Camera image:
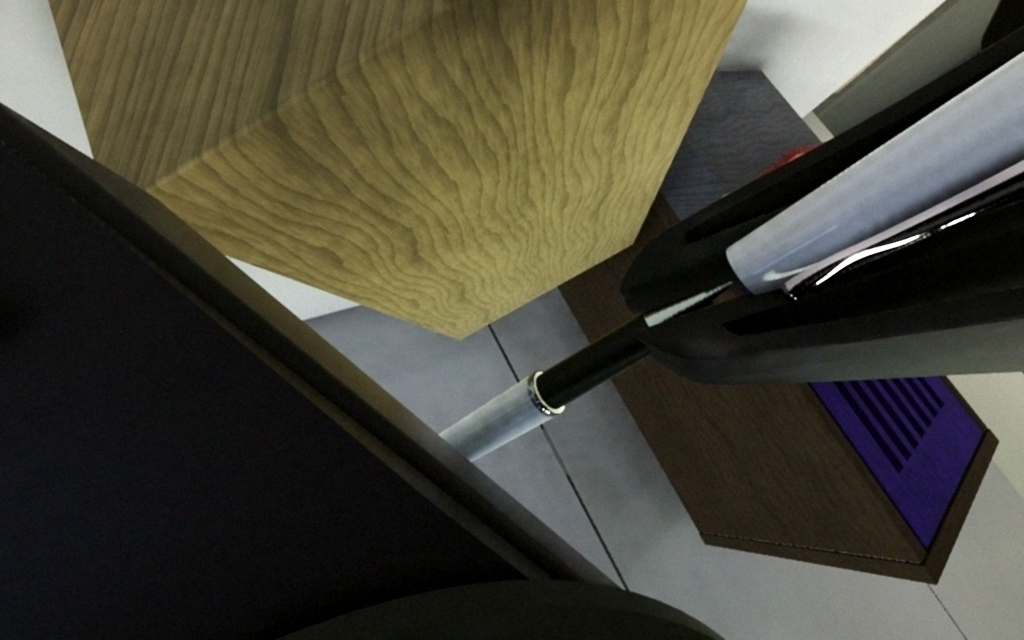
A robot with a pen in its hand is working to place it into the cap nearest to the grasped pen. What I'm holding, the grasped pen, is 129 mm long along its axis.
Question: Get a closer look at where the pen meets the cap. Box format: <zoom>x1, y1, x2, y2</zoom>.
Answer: <zoom>600, 180, 870, 450</zoom>
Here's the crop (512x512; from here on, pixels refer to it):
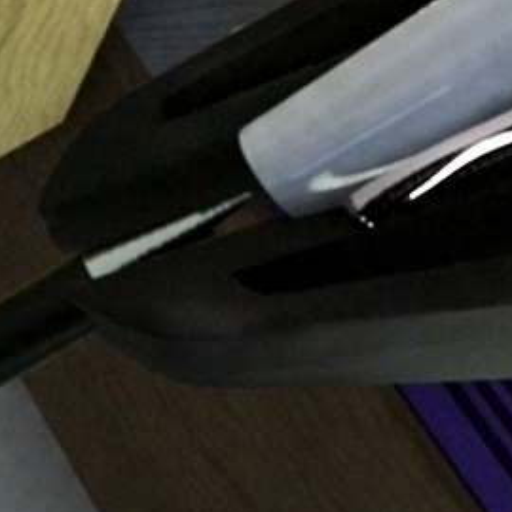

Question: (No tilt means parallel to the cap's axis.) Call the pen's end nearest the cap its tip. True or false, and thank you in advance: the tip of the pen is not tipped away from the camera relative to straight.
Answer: False

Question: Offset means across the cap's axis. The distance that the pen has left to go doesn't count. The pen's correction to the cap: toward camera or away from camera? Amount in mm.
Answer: Away from camera, 1 mm.

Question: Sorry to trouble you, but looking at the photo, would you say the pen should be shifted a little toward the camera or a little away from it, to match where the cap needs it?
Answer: away

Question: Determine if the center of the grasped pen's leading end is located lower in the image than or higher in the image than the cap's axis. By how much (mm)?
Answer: 0 mm

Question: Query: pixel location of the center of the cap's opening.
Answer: [281, 176]

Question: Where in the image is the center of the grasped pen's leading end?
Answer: [252, 193]

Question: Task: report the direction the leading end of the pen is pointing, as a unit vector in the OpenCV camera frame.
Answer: [0.69, -0.53, -0.49]

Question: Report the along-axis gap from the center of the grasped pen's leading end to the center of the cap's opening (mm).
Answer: 2

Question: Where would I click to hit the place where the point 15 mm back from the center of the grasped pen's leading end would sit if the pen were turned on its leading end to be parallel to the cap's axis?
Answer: [97, 284]

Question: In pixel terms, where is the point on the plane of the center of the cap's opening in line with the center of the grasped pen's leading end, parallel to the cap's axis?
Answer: [278, 178]
